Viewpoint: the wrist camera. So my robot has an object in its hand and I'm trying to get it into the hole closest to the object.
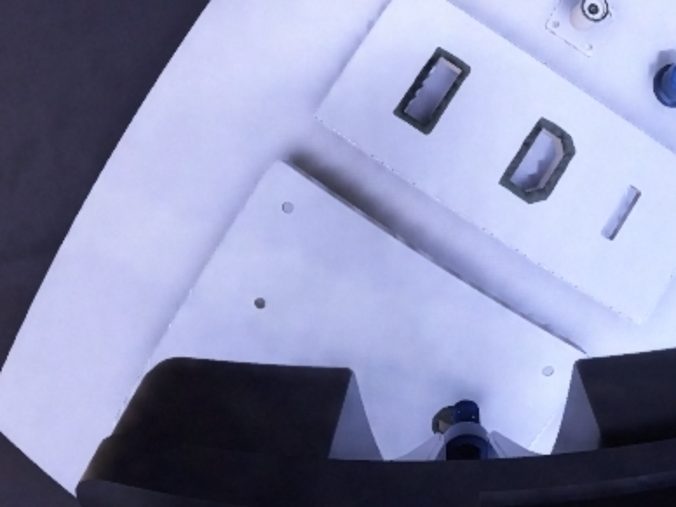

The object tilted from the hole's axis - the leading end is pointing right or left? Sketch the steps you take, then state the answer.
Leading end at (465, 410)
20 mm back along its center line: (466, 441)
If it were straight, that would be at (471, 439)
The difference has a component of 4.7 px left
At about 3.81 px/mm, that's 4.7 / 3.81 = 1.2 mm
Its back end leans asin(1.2 / 20) = 3° that way, so its leading end points right
Answer: right
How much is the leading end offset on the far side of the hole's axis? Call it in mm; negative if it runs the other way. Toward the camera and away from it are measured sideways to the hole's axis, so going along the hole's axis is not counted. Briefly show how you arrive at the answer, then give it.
Leading end at (465, 410), hole at (453, 425)
Gap along the axis ≈ 0.7 mm
Pushed straight in, it lands at (465, 409)
Its miss has a component of 13.6 px to the near side
Scale that way ≈ 2.92 px/mm
Offset = 13.6 / 2.92 = 4.7 mm
Answer: -4.7
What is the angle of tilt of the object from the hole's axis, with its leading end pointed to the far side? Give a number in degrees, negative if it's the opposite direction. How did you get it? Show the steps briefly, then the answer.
Leading end at (465, 410)
20 mm back along its center line: (466, 441)
If it were straight, that would be at (471, 439)
The difference has a component of 0.6 px to the far side
At about 3.2 px/mm, that's 0.6 / 3.2 = 0.2 mm
Its back end leans asin(0.2 / 20) = 1° that way, so its leading end points to the near side
Answer: -1
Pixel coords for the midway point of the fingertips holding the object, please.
(464, 444)
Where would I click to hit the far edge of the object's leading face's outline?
(467, 422)
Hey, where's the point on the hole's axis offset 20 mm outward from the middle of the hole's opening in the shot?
(458, 455)
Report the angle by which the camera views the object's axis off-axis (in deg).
25
